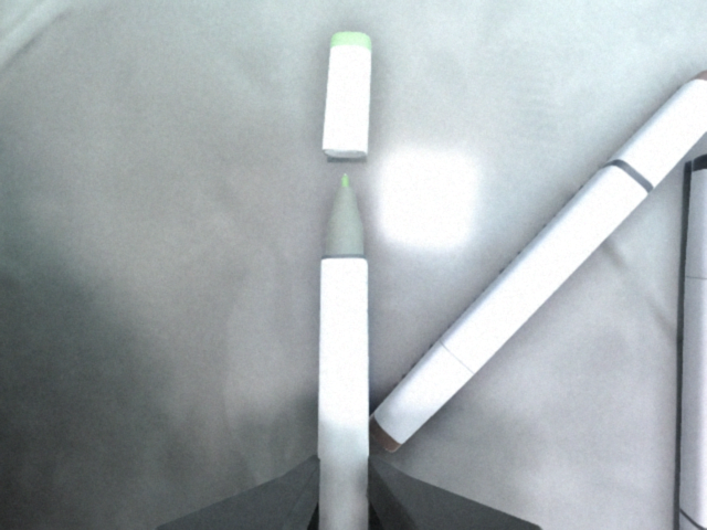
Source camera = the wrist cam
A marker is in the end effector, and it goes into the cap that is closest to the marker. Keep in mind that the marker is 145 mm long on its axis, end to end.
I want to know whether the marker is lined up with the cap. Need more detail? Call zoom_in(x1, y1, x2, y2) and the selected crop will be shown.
zoom_in(250, 110, 420, 280)
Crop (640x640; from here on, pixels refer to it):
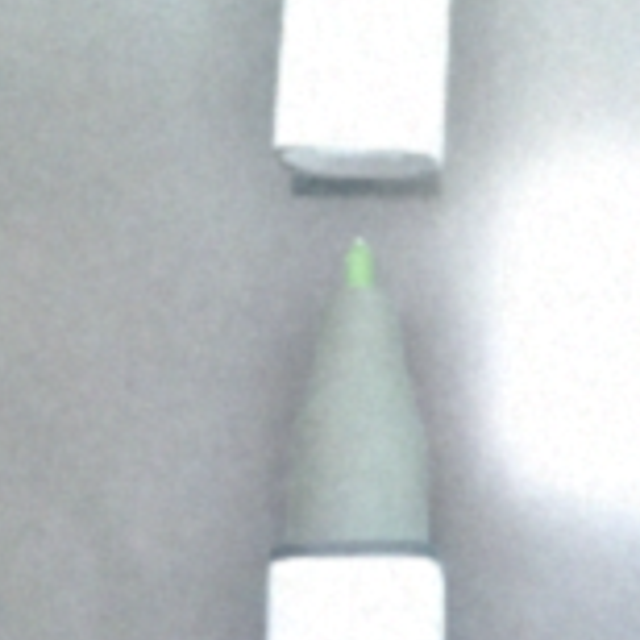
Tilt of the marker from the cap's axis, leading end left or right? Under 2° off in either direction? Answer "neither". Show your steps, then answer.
Leading end at [359, 236]
30 mm back along its center line: [358, 565]
If it were straight, that would be at [339, 573]
The difference has a component of 17.3 px right
At about 11.46 px/mm, that's 17.3 / 11.46 = 1.5 mm
Its rear end leans asin(1.5 / 30) = 3° that way, so its leading end points left
So: left
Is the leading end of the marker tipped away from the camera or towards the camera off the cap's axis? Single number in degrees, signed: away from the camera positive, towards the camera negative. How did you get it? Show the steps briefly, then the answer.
If it were straight, the marker would be seen about 82° from end-on
It's seen about 66° from end-on
Its rear end leans 82 - 66 = 16° towards the camera, so its leading end points away from the camera
So: 16
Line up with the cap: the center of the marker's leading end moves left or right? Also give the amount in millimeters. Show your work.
Leading end at [359, 236], cap at [358, 165]
Gap along the axis ≈ 6.2 mm
Pushed straight in, it lands at [364, 166]
Its miss has a component of 5.2 px right
Scale that way ≈ 11.31 px/mm
Offset = 5.2 / 11.31 = 0.5 mm
So: left, 0.5 mm
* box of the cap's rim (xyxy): [288, 150, 428, 179]
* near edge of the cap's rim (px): [359, 151]
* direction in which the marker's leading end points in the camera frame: [0.00, -0.98, 0.22]
